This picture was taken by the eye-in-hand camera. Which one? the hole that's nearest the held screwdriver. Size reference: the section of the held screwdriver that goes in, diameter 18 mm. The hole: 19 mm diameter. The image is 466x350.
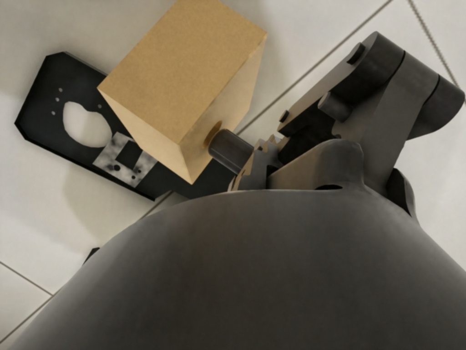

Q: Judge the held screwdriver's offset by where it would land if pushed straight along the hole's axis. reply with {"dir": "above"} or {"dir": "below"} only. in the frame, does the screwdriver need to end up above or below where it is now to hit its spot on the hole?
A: {"dir": "above"}

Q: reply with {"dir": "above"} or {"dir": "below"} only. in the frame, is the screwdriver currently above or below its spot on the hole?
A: {"dir": "below"}
